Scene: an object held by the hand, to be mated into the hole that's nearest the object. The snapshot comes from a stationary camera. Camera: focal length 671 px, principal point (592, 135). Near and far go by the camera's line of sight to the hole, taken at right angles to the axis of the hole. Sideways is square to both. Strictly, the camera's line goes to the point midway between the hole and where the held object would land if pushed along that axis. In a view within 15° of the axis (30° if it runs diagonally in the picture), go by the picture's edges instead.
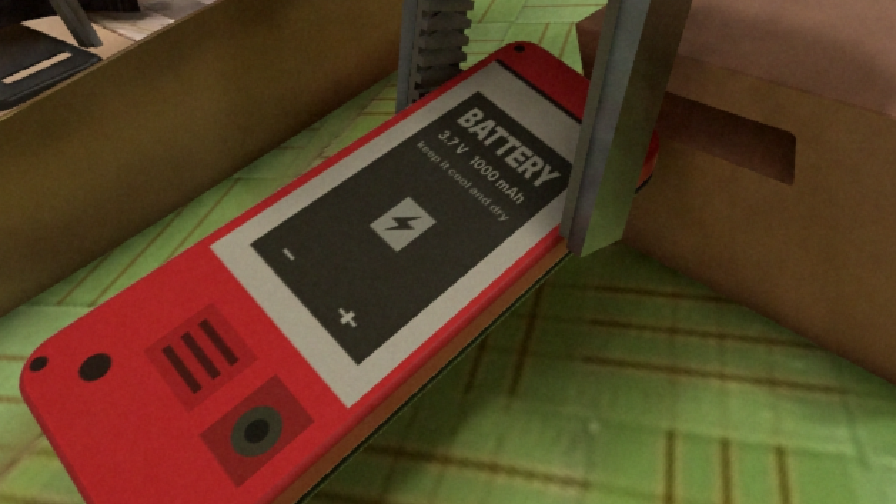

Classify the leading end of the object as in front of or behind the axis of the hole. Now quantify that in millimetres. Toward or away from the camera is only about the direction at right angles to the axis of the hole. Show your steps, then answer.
Leading end at (591, 98), hole at (694, 125)
Gap along the axis ≈ 3.6 mm
Pushed straight in, it lands at (601, 91)
Its miss has a component of 51.5 px away from the viewer
Scale that way ≈ 2.8 px/mm
Offset = 51.5 / 2.8 = 18.4 mm
Final answer: 18.4 mm behind
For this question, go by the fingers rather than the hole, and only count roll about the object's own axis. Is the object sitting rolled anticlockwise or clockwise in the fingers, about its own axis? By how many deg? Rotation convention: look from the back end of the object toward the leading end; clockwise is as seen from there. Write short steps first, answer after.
Across its leading end, its midline runs from (530, 54) to (659, 147)
Square in the fingers, that would run from (532, 69) to (660, 132)
So it's rolled about 14° clockwise
Final answer: 14° clockwise
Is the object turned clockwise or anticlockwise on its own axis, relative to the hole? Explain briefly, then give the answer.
Across its leading end, its midline runs from (530, 54) to (659, 147)
Matched to the hole, that would run from (533, 75) to (660, 125)
So it's rolled about 19° clockwise
Final answer: Clockwise
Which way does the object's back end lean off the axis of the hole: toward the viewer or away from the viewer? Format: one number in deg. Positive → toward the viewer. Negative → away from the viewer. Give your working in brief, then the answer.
Leading end at (591, 98)
50 mm back along its center line: (421, 229)
If it were straight, that would be at (420, 222)
The difference has a component of 3.9 px away from the viewer
At about 1.68 px/mm, that's 3.9 / 1.68 = 2.3 mm
Its back end leans asin(2.3 / 50) = 3° that way, so its leading end points toward the viewer
Final answer: -3
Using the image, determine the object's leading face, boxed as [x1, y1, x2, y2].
[530, 36, 664, 163]
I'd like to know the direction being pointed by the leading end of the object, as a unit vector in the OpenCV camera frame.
[0.66, -0.54, 0.52]
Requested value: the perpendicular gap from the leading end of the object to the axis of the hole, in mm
26.3
